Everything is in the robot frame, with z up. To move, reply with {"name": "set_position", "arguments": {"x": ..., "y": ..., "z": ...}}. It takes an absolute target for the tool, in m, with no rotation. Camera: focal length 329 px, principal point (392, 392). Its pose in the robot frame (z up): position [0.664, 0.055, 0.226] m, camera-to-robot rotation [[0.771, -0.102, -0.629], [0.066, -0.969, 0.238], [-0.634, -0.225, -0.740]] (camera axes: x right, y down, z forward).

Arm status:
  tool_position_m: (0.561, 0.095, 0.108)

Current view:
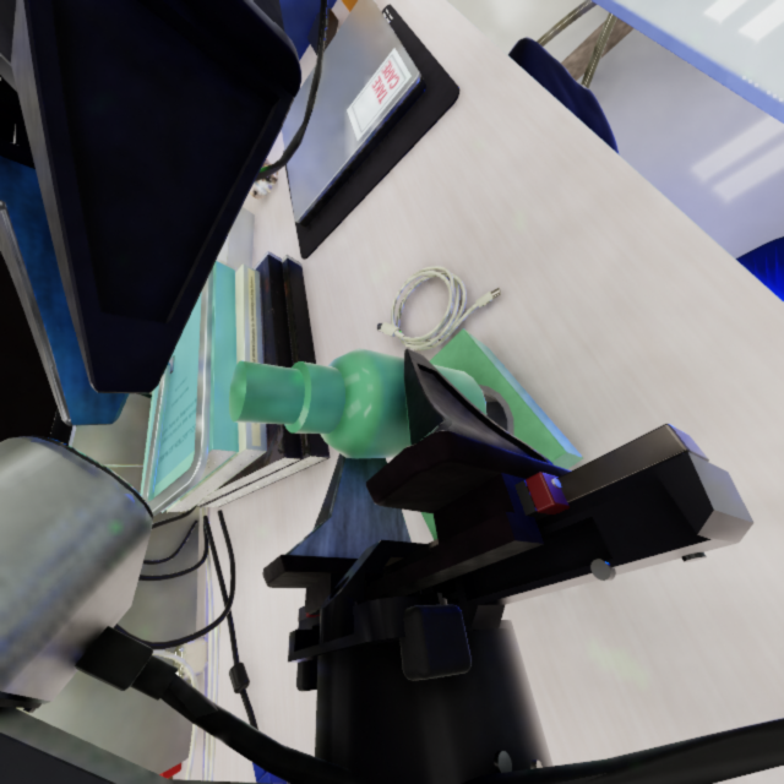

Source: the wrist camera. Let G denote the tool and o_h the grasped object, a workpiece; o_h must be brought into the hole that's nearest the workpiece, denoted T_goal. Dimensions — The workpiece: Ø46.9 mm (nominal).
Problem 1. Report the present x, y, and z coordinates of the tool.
(0.561, 0.095, 0.108)
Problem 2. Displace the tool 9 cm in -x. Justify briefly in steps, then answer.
Now at (0.561, 0.095, 0.108)
Move by (-0.090, 0.000, 0.000)
x: 0.561 - 0.090 = 0.471
y: 0.095 + 0.000 = 0.095
z: 0.108 + 0.000 = 0.108
Final answer: {"name": "set_position", "arguments": {"x": 0.471, "y": 0.095, "z": 0.108}}
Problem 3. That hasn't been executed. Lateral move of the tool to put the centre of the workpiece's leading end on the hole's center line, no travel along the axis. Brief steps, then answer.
Now at (0.561, 0.095, 0.108)
Move by (-0.003, -0.005, 0.000)
x: 0.561 - 0.003 = 0.558
y: 0.095 - 0.005 = 0.090
z: 0.108 + 0.000 = 0.108
Final answer: {"name": "set_position", "arguments": {"x": 0.558, "y": 0.090, "z": 0.108}}
